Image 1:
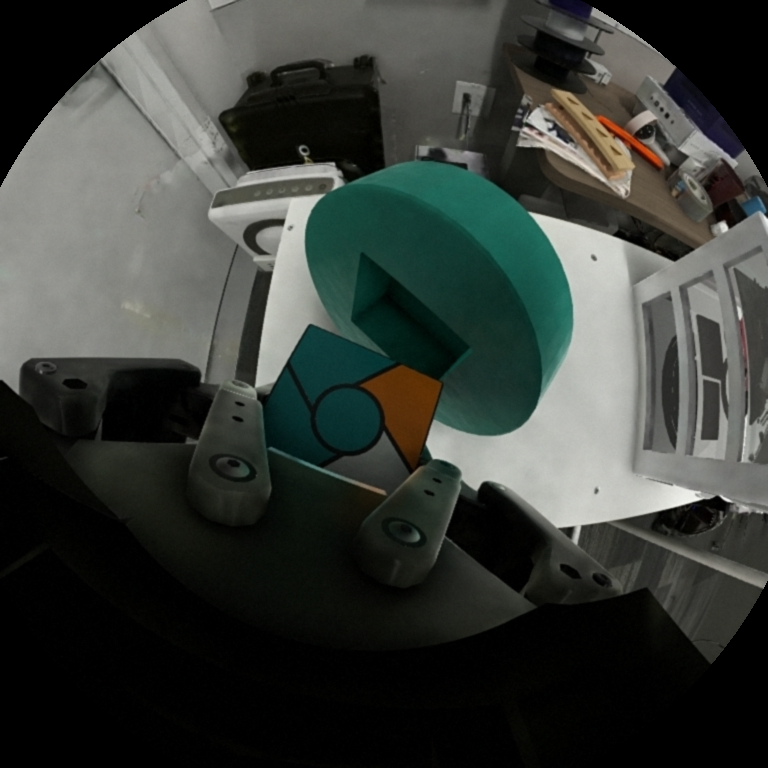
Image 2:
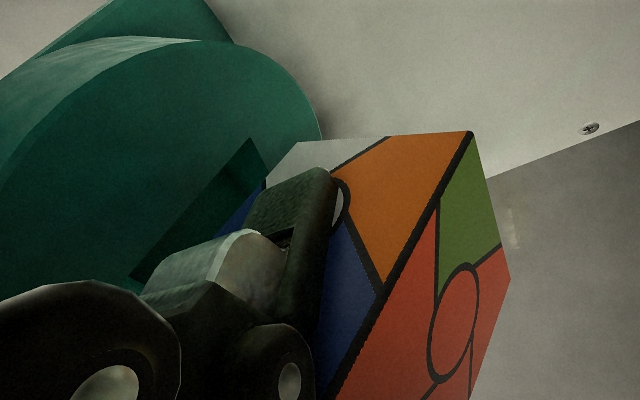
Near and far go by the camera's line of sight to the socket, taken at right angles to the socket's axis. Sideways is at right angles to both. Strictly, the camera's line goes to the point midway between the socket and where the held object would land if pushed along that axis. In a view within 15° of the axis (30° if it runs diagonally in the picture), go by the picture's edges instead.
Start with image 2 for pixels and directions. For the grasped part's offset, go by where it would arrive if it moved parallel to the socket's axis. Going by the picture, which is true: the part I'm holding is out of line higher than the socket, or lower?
higher
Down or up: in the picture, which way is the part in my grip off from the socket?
up
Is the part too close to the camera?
Yes.
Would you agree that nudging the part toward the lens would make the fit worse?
Yes
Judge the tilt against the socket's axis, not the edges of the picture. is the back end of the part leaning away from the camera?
no
